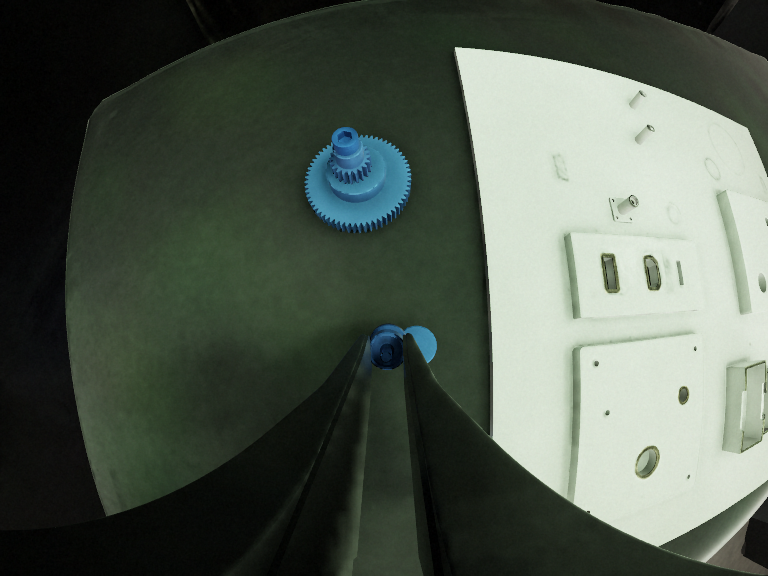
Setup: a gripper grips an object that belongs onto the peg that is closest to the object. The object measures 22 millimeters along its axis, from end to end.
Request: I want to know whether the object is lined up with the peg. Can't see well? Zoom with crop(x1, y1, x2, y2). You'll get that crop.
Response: crop(280, 270, 460, 450)
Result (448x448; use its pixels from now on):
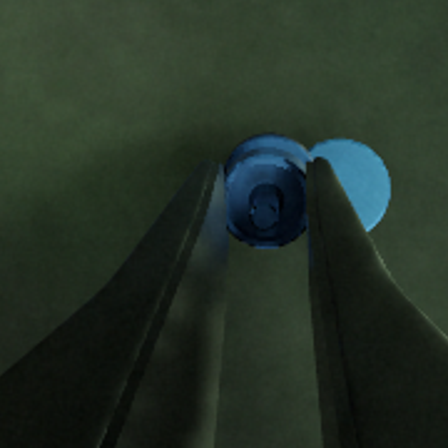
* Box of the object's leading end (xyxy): [223, 132, 317, 223]
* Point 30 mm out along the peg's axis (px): (355, 182)
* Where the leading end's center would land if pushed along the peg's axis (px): (270, 179)
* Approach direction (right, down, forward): [0.03, 0.20, 0.98]
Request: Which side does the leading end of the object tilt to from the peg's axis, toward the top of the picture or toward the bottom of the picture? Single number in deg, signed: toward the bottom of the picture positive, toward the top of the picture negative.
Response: -15
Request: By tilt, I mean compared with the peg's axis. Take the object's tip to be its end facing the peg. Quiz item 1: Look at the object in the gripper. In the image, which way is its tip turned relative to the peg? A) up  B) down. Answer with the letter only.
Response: A
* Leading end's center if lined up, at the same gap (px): (341, 188)
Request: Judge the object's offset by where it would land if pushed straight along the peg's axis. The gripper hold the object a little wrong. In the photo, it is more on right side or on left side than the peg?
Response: Left side
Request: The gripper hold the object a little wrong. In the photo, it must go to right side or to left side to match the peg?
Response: Right side
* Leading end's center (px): (270, 178)
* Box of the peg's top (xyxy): [288, 138, 390, 239]
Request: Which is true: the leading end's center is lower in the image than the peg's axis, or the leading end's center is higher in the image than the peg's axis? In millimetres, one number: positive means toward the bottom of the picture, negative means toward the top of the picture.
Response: -1.6
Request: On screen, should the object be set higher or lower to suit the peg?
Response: lower
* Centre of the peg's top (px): (339, 189)
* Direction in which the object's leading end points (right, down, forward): [0.05, -0.07, 1.00]
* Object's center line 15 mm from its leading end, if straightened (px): (268, 174)
